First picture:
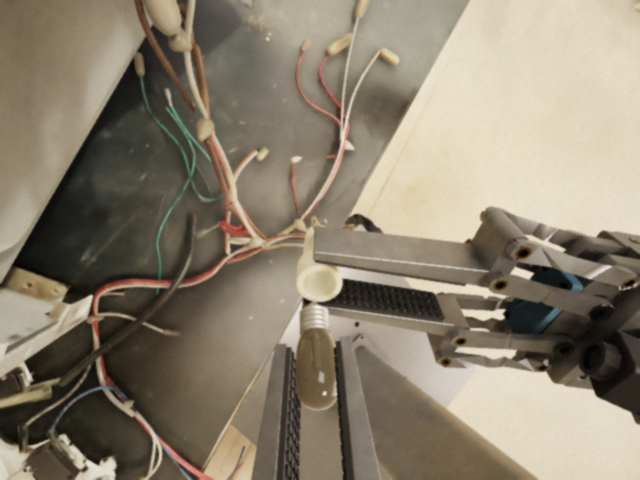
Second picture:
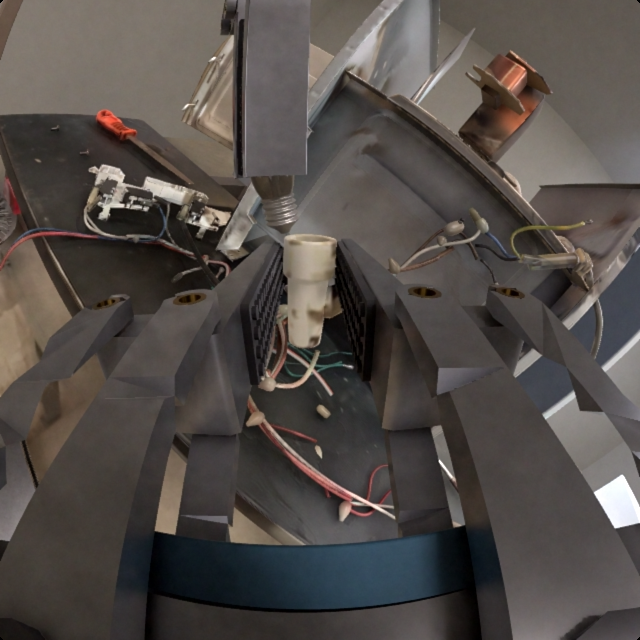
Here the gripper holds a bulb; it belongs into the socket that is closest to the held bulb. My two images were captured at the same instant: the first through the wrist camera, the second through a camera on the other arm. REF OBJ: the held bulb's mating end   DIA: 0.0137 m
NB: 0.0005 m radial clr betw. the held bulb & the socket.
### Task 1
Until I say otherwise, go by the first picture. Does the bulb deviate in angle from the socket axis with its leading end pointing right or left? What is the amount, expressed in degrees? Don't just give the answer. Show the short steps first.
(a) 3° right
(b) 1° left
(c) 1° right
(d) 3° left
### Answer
Leading end at (313, 303)
30 mm back along its center line: (317, 367)
If it were straight, that would be at (313, 356)
The difference has a component of 3.6 px right
At about 2.51 px/mm, that's 3.6 / 2.51 = 1.4 mm
Its tail end leans asin(1.4 / 30) = 3° that way, so its leading end points left
Answer: d
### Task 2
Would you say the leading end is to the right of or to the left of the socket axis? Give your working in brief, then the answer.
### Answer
Leading end at (313, 303), socket at (319, 285)
Gap along the axis ≈ 1.6 mm
Pushed straight in, it lands at (313, 301)
Its miss has a component of 5.9 px left
Scale that way ≈ 2.13 px/mm
Offset = 5.9 / 2.13 = 2.8 mm
Answer: left
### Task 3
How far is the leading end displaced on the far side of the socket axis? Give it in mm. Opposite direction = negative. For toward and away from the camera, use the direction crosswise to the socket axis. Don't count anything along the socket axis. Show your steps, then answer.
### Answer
The first picture: leading end at (313, 303), socket at (319, 285)
The second picture: leading end at (285, 232), socket at (310, 238)
Let g be the gap along the axis, d the offset away from the first picture's camera, and s the offset to the right in the first picture
s ≈ -2.8 mm
In the first picture it looks 8.8 mm out along the axis: 0.62 g + 0.78 d + 0.01 s = 8.8
In the second picture it looks 1.7 mm out along the axis: 0.99 g - 0.03 d - 0.16 s = 1.7
Solving: g = 1.6 mm, d = 10.1 mm
Answer: 10.1
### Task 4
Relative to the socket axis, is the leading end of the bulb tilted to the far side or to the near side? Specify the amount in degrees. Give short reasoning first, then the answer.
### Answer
If it were straight, the bulb would be seen about 42° from end-on
It's seen about 57° from end-on
Its tail end leans 57 - 42 = 15° to the far side, so its leading end points to the near side
Answer: near side, 15°
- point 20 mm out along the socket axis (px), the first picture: (320, 315)
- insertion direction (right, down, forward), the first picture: [-0.02, -0.50, 0.86]
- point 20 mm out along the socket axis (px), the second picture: (313, 189)
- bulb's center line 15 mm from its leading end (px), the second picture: (277, 197)
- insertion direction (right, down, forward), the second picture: [-0.07, 0.91, 0.42]
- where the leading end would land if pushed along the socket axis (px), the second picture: (285, 236)
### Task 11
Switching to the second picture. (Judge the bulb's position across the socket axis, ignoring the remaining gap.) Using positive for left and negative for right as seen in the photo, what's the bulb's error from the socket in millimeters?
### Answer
+10.4 mm
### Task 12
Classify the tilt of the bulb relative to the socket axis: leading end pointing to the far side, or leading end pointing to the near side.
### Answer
far side
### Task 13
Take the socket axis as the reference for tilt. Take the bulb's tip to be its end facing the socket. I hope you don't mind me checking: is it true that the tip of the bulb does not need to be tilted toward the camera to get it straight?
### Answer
No
